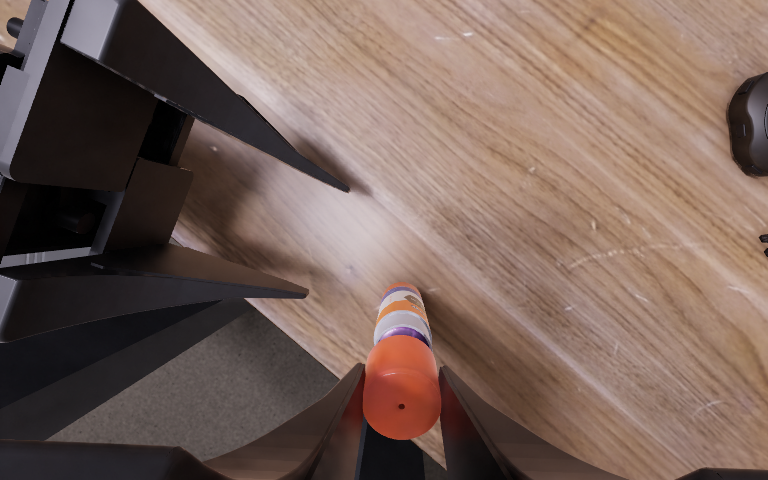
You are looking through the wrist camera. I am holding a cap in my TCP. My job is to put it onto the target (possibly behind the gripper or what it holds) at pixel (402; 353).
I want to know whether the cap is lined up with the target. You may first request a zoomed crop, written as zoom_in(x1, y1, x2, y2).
zoom_in(310, 270, 470, 430)
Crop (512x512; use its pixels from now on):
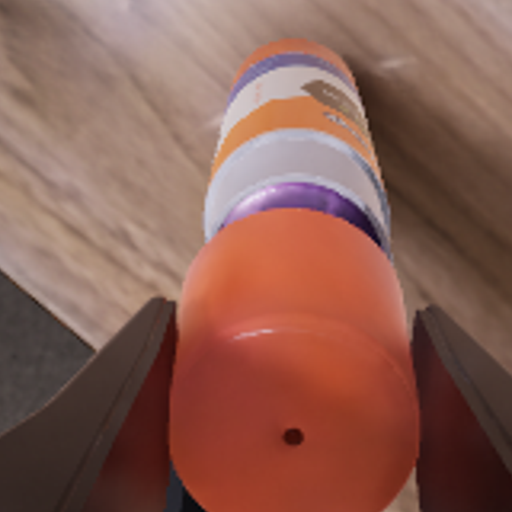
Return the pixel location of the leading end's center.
x=291, y=311
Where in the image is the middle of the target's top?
x=297, y=268
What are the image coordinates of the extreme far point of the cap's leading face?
x=293, y=411
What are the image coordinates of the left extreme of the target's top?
x=201, y=269
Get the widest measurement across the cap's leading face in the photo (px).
223
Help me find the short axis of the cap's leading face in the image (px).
202
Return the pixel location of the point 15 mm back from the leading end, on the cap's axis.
x=292, y=382
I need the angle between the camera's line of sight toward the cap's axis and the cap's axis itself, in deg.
30
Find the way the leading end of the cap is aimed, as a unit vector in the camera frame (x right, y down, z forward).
[0.04, -0.20, 0.98]
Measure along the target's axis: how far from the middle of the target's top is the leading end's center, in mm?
9.3 mm
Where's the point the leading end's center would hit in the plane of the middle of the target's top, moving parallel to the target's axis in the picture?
x=291, y=282
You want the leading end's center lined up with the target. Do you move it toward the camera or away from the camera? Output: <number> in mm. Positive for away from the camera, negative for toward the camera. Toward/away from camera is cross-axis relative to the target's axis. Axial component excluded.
-1.8
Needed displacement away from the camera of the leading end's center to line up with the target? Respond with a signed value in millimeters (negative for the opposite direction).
-1.8
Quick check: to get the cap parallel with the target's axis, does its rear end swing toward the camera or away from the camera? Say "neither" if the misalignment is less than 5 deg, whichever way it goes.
Toward
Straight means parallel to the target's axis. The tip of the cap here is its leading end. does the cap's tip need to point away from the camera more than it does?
yes
